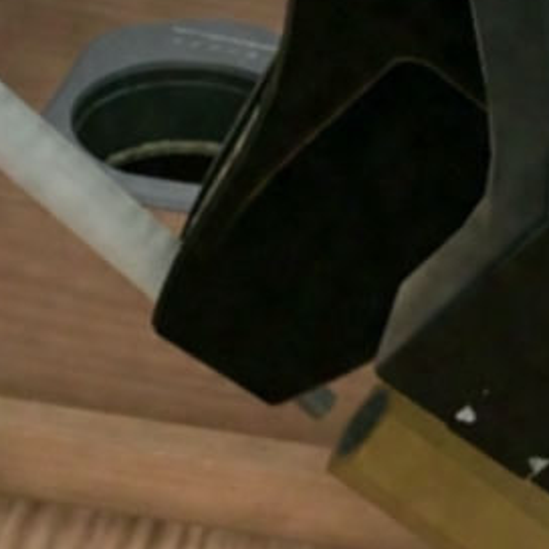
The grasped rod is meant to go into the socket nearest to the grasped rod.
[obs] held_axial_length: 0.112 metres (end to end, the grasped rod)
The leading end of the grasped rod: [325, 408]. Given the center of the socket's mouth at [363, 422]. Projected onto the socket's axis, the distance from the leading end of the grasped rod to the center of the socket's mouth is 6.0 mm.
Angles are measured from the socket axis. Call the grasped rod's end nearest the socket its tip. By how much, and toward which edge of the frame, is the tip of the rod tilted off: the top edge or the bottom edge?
5° toward the bottom edge
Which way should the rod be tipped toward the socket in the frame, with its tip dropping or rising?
rising
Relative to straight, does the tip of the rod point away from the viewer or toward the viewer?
away
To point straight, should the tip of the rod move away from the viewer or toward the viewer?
toward
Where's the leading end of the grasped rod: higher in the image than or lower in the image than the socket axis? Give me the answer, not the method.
lower
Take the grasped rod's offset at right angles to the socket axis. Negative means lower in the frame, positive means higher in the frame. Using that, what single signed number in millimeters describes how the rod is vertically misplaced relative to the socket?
-1 mm
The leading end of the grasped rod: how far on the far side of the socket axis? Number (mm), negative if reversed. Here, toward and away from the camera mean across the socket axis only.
-1
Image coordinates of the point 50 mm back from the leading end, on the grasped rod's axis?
[43, 162]
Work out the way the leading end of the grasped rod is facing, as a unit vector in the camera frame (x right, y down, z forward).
[0.71, 0.61, 0.34]
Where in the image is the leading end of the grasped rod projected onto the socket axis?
[329, 398]
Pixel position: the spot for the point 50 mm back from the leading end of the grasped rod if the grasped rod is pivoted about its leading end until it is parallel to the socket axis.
[21, 187]
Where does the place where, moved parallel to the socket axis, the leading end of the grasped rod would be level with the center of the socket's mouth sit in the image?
[359, 432]
